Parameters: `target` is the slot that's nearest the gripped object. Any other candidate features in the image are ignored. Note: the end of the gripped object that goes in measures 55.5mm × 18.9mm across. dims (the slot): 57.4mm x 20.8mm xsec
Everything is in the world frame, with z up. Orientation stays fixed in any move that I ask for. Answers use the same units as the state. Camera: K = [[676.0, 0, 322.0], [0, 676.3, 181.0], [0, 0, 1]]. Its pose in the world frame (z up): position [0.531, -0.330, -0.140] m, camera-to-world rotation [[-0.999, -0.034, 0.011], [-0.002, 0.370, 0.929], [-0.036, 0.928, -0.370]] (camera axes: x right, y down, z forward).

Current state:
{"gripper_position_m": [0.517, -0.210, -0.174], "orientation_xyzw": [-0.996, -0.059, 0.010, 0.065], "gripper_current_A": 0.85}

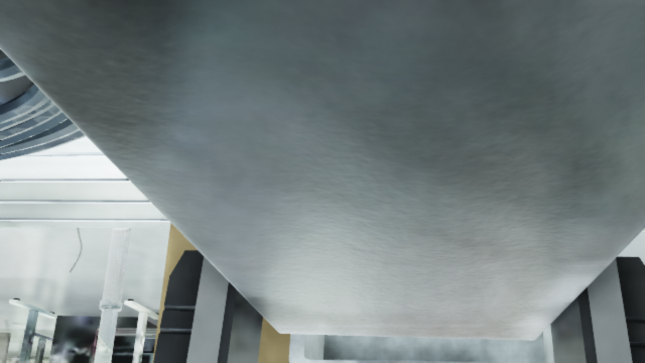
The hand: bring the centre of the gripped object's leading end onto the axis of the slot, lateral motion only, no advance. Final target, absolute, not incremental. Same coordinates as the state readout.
[0.514, -0.211, -0.172]

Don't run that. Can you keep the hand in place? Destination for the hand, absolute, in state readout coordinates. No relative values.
[0.517, -0.210, -0.174]
